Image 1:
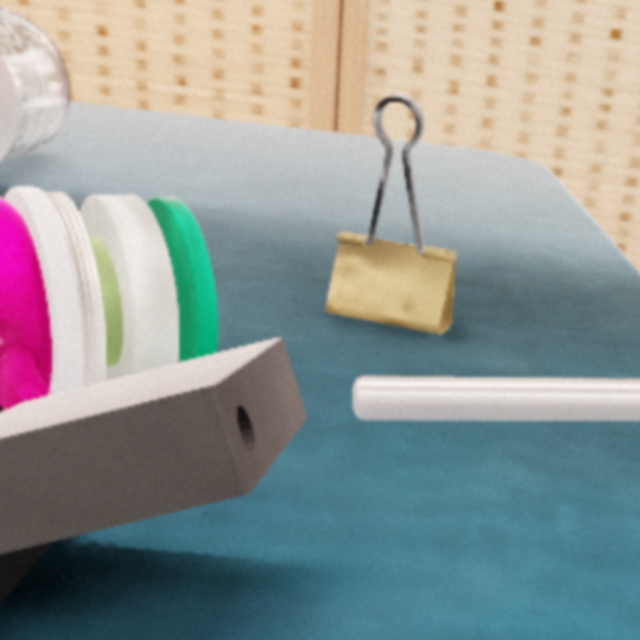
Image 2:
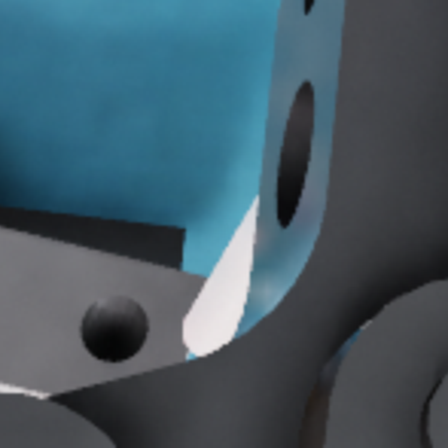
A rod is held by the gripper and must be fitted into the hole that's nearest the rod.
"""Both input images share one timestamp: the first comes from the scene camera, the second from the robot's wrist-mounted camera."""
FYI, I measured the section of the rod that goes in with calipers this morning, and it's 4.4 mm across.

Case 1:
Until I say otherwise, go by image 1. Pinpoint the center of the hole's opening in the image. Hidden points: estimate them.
[246, 429]
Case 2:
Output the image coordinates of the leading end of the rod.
[355, 398]
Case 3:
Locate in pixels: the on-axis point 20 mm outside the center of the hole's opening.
[421, 385]
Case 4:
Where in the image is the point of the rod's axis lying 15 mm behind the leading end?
[502, 399]
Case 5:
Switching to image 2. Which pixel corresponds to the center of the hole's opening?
[114, 328]
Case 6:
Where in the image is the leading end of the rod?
[209, 335]
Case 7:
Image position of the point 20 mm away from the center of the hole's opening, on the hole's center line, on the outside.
[131, 277]
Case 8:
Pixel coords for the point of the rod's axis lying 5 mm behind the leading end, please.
[224, 308]
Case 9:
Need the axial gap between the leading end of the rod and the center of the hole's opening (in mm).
13.7
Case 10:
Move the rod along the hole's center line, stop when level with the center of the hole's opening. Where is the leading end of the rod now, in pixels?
[193, 367]
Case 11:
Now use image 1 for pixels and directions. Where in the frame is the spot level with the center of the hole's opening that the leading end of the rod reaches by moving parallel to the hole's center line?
[227, 429]
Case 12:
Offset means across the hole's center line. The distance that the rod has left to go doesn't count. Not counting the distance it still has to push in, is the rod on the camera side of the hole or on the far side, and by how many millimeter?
On the camera side, 7.0 mm.
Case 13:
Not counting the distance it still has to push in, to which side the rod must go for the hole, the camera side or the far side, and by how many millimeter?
To the far side, 7.0 mm.
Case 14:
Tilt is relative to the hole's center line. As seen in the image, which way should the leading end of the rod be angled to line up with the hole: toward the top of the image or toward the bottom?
bottom
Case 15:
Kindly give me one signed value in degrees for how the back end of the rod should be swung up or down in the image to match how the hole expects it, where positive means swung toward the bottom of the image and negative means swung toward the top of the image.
-14°
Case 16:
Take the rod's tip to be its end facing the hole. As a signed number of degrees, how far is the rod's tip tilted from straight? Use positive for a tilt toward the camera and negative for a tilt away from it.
-3°
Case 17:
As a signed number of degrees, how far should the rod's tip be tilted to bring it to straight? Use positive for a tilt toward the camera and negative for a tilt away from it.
+3°
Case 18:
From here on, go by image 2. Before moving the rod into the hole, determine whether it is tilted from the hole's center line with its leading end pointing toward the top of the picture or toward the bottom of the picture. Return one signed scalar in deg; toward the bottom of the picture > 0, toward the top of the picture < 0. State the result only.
12
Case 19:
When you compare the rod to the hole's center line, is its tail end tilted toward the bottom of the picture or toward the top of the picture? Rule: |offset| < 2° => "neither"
up
